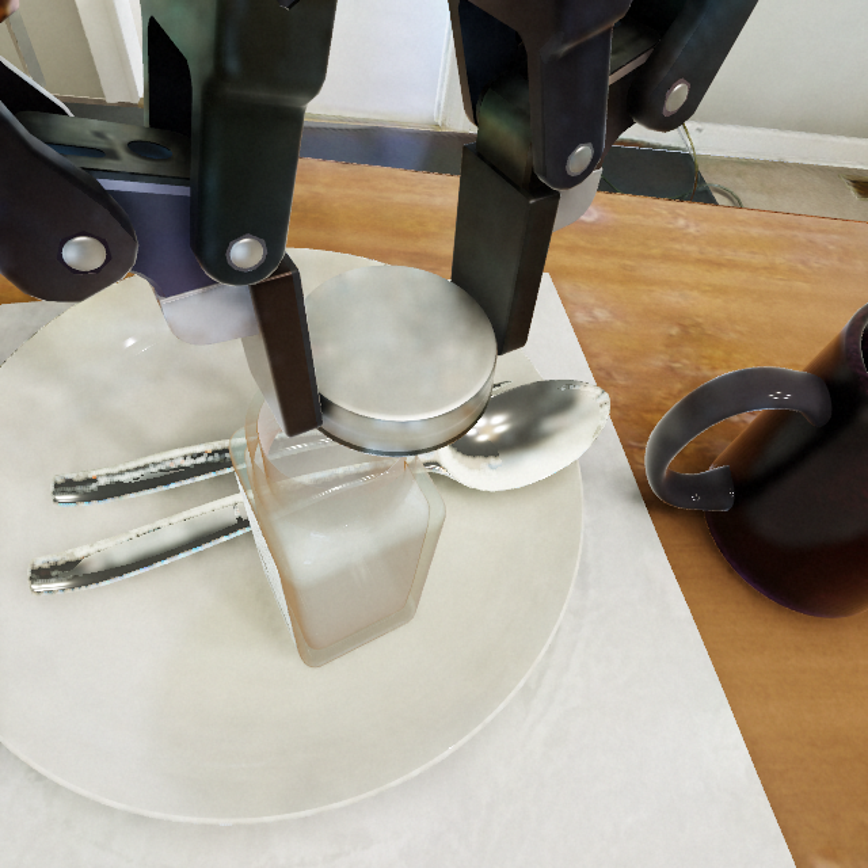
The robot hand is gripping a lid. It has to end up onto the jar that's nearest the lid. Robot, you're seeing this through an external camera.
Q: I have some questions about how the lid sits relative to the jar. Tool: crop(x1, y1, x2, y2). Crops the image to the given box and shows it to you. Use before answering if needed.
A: crop(190, 210, 670, 690)
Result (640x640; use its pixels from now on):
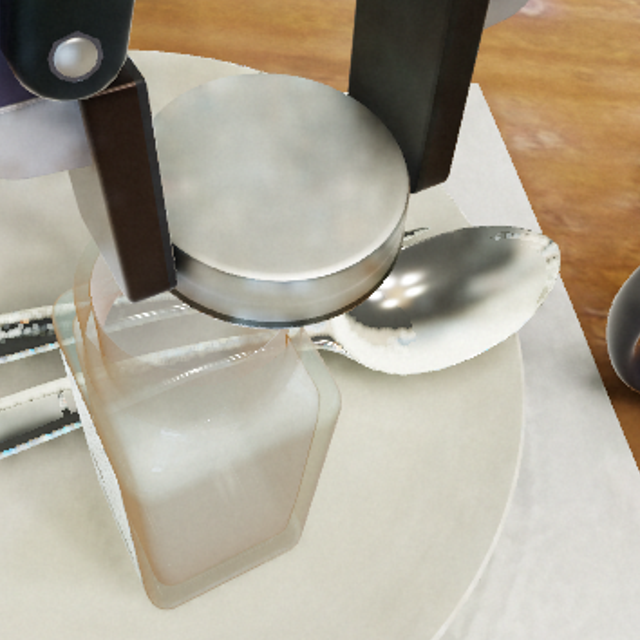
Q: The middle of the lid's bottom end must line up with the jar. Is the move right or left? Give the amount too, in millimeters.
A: Left, 11.7 mm
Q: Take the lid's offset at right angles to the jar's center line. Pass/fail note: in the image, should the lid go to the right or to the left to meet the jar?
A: To the left
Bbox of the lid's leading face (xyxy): [131, 117, 403, 331]
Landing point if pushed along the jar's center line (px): (267, 238)
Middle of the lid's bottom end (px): (269, 214)
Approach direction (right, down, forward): [-0.12, 0.54, 0.83]
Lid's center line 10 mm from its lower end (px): (273, 173)
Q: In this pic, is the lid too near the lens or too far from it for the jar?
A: Too far
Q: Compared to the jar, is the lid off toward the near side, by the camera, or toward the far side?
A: Toward the far side, 9.4 mm.
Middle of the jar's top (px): (193, 281)
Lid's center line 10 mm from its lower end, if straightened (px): (273, 173)
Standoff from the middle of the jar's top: 6.3 mm
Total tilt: 0°
